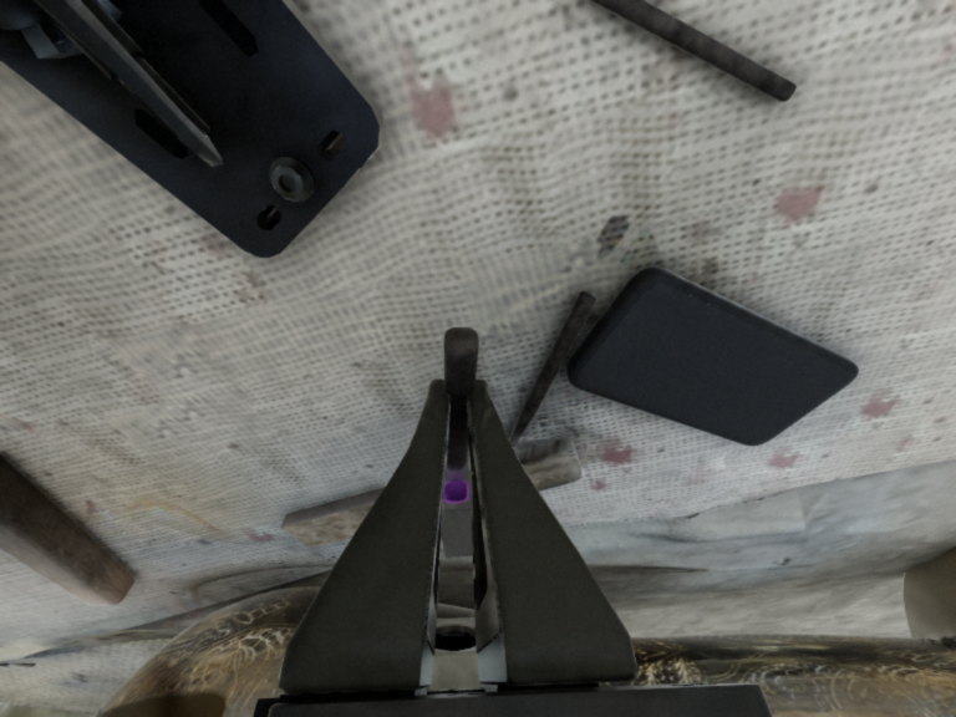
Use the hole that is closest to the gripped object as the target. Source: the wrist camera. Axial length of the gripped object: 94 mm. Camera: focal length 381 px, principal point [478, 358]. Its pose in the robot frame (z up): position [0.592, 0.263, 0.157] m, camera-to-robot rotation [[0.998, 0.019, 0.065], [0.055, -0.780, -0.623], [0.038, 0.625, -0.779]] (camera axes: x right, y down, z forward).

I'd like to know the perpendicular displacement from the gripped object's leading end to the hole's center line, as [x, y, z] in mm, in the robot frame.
[0.0, 0.0, 2.8]
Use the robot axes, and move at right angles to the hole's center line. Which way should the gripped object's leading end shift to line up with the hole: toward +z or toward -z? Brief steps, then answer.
Move to the right ≈ -0.3 mm, along [0.99, 0.10, -0.13]
Move further from the camera ≈ -2.8 mm, along [-0.13, -0.01, -0.99]
z: -0.3 × -0.13 + -2.8 × -0.99 = 2.8 mm
Answer: +z
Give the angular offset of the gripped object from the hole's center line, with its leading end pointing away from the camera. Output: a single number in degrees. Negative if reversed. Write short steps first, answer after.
If it were straight, the gripped object would be seen about 34° from end-on
It's seen about 21° from end-on
Its back end leans 34 - 21 = 13° nearer to the camera, so its leading end points further from the camera
Answer: +13
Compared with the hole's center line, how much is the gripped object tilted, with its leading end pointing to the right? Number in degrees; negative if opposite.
-4
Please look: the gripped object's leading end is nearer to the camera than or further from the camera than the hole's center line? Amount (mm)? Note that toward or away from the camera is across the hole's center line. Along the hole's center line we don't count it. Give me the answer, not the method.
2.8 mm further
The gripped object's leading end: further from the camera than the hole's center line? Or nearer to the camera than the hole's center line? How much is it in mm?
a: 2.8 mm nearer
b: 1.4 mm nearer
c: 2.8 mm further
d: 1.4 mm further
c
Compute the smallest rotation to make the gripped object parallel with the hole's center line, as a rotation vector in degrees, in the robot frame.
[-12, -1, 5]
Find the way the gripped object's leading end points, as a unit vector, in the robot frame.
[0.00, -0.98, -0.21]
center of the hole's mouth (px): [455, 491]
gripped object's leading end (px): [455, 479]
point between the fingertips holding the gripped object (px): [459, 388]
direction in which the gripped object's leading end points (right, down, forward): [-0.06, 0.63, 0.77]
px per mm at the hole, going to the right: 2.2
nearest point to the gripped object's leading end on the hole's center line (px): [455, 485]
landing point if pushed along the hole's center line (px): [455, 485]
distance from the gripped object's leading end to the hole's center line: 2.8 mm
